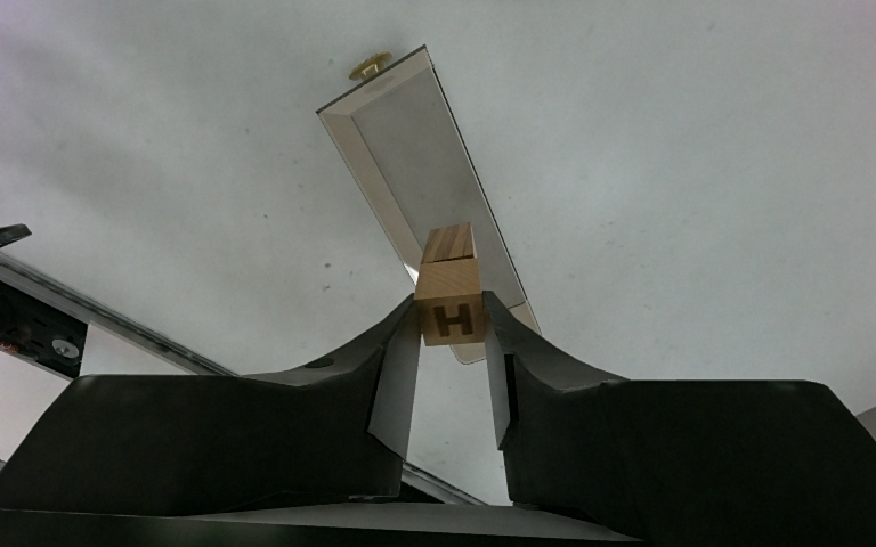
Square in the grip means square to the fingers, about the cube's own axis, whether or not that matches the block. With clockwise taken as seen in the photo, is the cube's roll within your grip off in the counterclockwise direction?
Yes

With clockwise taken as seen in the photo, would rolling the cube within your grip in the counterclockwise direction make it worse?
Yes

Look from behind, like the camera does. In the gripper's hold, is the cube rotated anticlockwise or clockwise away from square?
It's rotated anticlockwise by 6 degrees.

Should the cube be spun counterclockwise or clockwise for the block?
Counterclockwise

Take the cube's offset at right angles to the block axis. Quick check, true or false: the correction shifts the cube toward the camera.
False

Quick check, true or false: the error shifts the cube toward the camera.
True

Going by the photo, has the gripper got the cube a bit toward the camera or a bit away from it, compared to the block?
A bit toward the camera, 2 mm.

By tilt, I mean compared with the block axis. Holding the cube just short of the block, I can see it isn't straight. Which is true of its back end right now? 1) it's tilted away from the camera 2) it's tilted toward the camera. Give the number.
1

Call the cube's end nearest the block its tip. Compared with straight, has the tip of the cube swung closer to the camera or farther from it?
closer

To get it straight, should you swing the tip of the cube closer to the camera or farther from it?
farther
